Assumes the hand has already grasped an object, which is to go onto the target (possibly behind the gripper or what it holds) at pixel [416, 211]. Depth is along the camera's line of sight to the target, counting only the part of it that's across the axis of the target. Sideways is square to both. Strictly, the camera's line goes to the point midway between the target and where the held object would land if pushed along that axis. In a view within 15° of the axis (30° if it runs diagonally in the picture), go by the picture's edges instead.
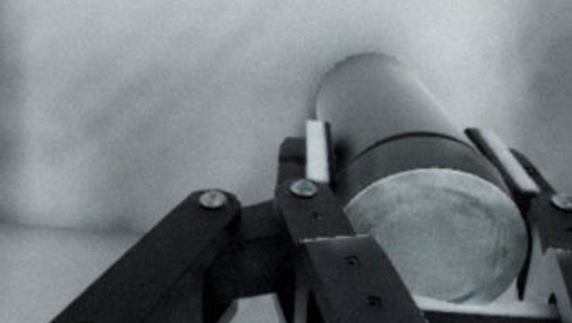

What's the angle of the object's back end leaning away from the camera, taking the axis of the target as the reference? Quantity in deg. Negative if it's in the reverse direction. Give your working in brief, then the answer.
Leading end at [416, 213]
10 mm back along its center line: [424, 242]
If it were straight, that would be at [426, 235]
The difference has a component of 6.6 px away from the camera
At about 4.26 px/mm, that's 6.6 / 4.26 = 1.5 mm
Its back end leans asin(1.5 / 10) = 9° that way, so its leading end points towards the camera
So: 9
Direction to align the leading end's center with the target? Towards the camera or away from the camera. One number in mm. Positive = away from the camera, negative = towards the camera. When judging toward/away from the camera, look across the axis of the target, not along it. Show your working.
Leading end at [416, 213], target at [416, 211]
Gap along the axis ≈ 4.8 mm
Pushed straight on, it lands at [412, 203]
Its miss has a component of 9.1 px towards the camera
Scale that way ≈ 3.87 px/mm
Offset = 9.1 / 3.87 = 2.4 mm
So: 2.4
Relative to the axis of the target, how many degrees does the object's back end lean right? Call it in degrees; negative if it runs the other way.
-6
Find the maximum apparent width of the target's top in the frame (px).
172 px
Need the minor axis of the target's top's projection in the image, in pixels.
154 px
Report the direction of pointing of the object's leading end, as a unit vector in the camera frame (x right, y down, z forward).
[0.06, -0.40, 0.92]
